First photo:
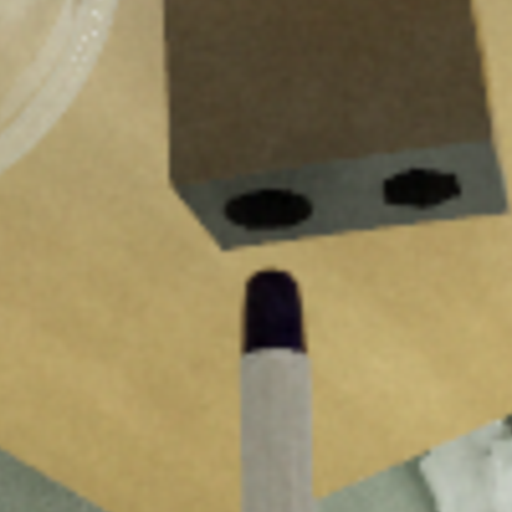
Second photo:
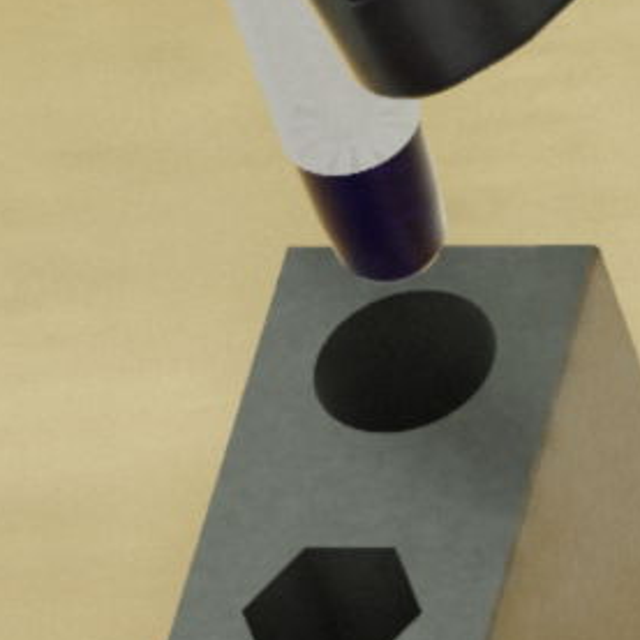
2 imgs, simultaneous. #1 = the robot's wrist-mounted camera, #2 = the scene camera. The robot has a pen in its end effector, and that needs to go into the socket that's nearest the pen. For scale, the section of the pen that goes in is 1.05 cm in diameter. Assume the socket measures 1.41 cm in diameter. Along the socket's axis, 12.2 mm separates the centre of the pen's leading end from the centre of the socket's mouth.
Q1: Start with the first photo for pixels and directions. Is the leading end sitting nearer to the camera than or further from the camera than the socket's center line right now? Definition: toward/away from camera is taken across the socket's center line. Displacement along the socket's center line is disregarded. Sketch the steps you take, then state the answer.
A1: The first photo: leading end at (271, 272), socket at (268, 210)
The second photo: leading end at (398, 257), socket at (404, 361)
Let g be the gap along the axis, d the offset away from the first photo's camera, and s the offset to the right in the first photo
s ≈ -0.1 mm
In the first photo it looks 9.5 mm out along the axis: 0.89 g + 0.45 d = 9.5
In the second photo it looks 2.3 mm across the axis (right is positive): -0.73 d - 0.68 s = 2.3
Solving: g = 12.2 mm, d = -3.1 mm
Answer: nearer
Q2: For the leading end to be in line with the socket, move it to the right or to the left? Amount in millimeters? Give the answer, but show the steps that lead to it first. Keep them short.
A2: Leading end at (271, 272), socket at (268, 210)
Gap along the axis ≈ 12.2 mm
Pushed straight in, it lands at (266, 201)
Its miss has a component of 0.8 px to the left
Scale that way ≈ 6.44 px/mm
Offset = 0.8 / 6.44 = 0.1 mm
Answer: right, 0.1 mm
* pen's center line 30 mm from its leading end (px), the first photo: (276, 462)
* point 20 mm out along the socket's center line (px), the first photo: (274, 327)
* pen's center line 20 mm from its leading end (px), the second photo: (331, 68)
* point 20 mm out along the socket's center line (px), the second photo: (335, 180)
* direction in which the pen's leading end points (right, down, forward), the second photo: [0.23, 0.68, 0.70]
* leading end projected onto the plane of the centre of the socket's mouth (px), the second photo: (440, 367)
